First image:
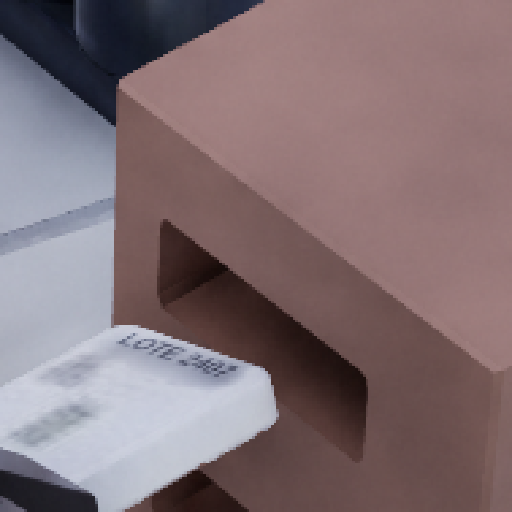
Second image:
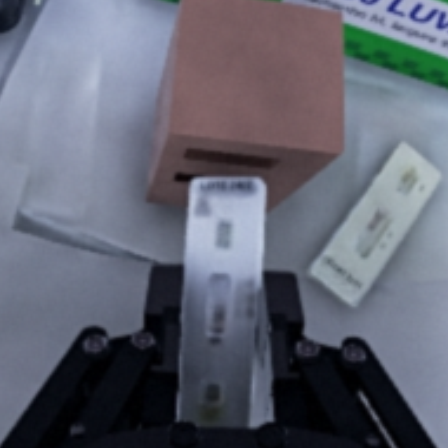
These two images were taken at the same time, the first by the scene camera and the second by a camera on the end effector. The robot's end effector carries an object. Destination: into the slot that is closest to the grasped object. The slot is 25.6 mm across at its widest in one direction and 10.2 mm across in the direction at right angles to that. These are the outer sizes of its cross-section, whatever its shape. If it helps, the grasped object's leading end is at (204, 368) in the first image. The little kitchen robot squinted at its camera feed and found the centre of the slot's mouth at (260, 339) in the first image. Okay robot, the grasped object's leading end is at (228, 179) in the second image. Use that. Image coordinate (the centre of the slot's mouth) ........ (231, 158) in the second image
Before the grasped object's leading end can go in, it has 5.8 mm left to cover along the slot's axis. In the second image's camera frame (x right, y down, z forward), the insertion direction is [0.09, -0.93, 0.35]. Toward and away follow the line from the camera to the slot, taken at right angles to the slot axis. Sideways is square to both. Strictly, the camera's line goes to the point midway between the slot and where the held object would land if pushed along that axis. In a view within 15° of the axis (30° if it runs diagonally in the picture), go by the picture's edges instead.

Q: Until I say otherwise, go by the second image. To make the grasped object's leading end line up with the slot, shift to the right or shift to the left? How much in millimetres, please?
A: right, 0.4 mm

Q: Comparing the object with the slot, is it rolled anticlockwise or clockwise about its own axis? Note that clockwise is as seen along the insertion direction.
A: anticlockwise

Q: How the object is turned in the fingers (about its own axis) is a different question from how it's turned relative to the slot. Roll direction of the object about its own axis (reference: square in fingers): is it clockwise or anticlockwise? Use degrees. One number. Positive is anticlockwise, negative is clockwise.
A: +15

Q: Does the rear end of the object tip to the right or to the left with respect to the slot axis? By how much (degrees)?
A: 0°

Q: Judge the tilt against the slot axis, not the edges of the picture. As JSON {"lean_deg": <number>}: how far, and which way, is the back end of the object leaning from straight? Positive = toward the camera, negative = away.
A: {"lean_deg": 2}

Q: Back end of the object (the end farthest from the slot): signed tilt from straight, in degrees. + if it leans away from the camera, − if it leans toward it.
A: -2°
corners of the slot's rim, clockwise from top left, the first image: (160, 214), (369, 377), (362, 467), (157, 304)
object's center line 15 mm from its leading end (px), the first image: (65, 445)
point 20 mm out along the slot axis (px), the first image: (76, 447)
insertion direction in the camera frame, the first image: [0.76, -0.40, 0.51]
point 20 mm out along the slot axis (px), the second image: (226, 231)
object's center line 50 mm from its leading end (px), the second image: (215, 367)
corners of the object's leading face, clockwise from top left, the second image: (190, 176), (263, 176), (266, 181), (194, 181)
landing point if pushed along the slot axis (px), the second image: (229, 158)
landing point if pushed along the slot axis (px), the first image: (256, 337)
